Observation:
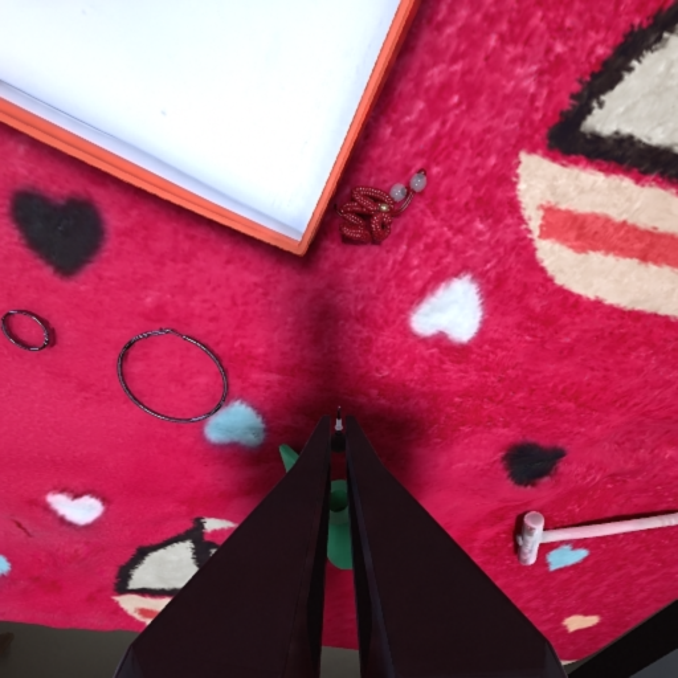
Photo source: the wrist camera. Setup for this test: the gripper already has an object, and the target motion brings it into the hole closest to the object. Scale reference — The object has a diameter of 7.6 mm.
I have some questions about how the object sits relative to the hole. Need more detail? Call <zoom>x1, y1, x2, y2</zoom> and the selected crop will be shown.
<zoom>240, 380, 410, 550</zoom>
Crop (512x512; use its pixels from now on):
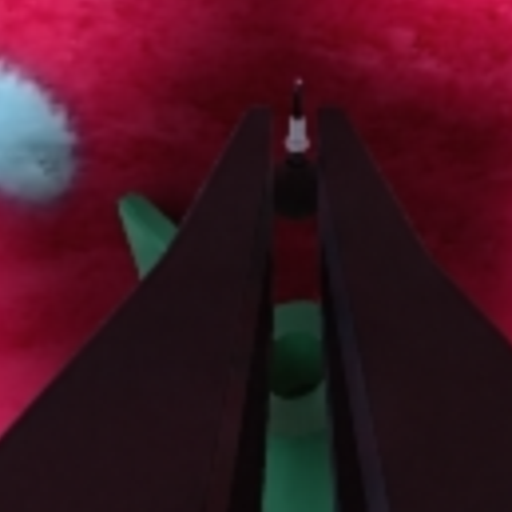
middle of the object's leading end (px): [295, 215]
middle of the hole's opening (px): [294, 364]
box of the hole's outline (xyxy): [259, 332, 329, 398]
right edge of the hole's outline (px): [328, 354]
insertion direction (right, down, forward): [0.15, 0.91, 0.40]
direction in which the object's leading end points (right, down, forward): [-0.02, 0.99, 0.15]
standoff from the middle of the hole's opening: 0.0258 m
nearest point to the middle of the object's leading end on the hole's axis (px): [263, 224]
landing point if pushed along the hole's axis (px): [323, 356]
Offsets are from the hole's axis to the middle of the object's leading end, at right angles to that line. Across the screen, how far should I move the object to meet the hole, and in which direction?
4.1 mm to the left
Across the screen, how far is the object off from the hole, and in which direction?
4.1 mm to the right
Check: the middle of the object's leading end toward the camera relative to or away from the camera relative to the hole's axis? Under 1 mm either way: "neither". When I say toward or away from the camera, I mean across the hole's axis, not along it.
neither
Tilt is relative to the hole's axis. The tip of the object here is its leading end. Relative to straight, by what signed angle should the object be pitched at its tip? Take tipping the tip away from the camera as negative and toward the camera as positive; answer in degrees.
-13°
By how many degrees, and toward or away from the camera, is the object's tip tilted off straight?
13 degrees, toward the camera.
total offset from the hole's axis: 0.0041 m
